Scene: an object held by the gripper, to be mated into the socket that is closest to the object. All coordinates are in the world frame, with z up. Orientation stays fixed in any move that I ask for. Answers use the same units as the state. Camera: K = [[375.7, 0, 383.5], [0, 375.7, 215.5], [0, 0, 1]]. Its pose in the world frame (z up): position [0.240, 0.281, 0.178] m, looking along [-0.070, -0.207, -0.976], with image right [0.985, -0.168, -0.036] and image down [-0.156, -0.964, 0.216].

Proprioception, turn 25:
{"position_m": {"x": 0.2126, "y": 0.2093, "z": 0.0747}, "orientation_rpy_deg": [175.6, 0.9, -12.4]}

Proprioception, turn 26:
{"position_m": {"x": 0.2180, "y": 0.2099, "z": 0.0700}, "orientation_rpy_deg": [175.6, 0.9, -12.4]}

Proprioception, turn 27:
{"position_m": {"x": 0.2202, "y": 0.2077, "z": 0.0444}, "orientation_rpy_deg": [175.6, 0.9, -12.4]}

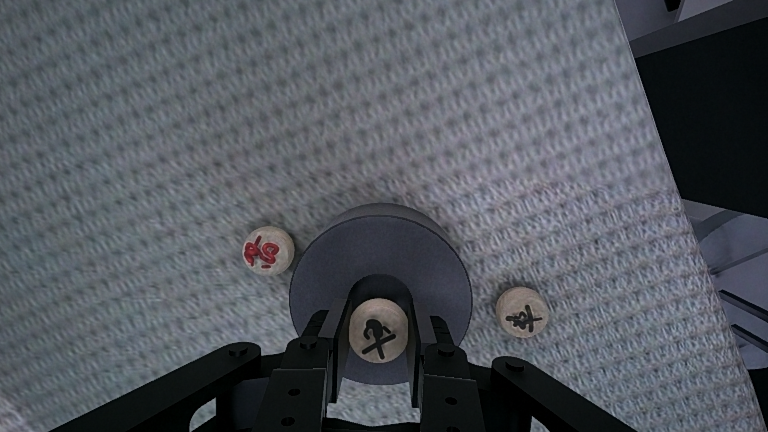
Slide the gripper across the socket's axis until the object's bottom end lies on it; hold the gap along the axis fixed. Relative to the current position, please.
{"x": 0.0004, "y": 0.0032, "z": 0.0000}
